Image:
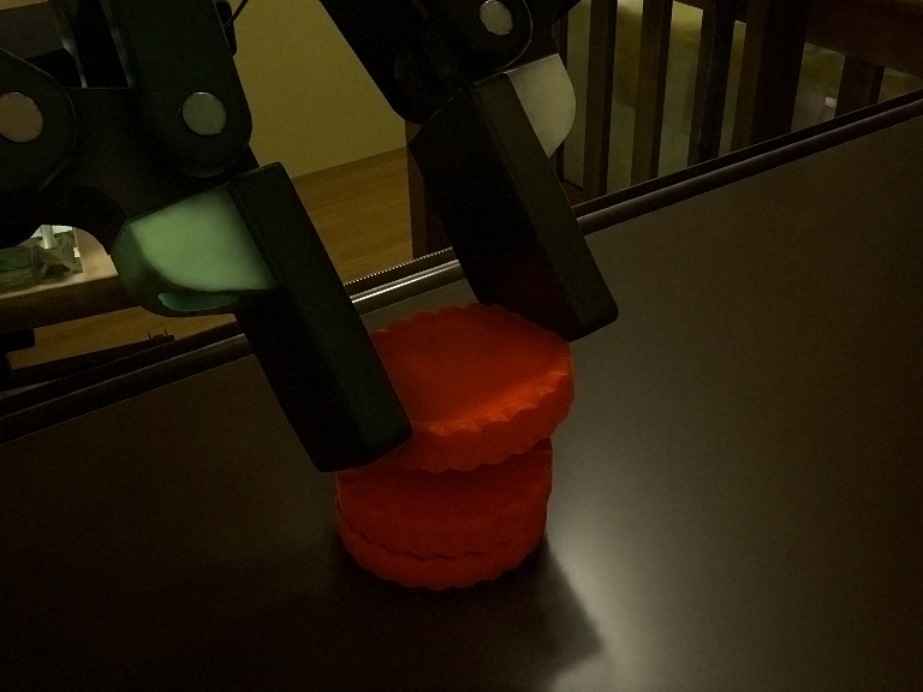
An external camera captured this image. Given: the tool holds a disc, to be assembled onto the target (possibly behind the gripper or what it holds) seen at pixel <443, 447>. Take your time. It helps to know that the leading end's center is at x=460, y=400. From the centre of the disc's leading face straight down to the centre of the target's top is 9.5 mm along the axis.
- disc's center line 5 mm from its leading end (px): x=454, y=371
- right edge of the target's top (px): x=553, y=442
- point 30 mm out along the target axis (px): x=433, y=266
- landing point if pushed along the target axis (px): x=462, y=454
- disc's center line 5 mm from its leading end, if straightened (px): x=458, y=371
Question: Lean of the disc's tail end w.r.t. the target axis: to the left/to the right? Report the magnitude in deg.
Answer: left, 6 deg
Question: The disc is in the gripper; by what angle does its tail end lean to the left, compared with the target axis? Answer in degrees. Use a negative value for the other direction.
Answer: +6
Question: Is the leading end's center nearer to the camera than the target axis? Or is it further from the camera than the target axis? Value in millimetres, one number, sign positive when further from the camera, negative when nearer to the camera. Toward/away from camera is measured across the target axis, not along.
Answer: -1.8
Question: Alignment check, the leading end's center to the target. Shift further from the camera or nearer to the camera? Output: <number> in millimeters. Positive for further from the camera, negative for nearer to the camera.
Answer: +1.8
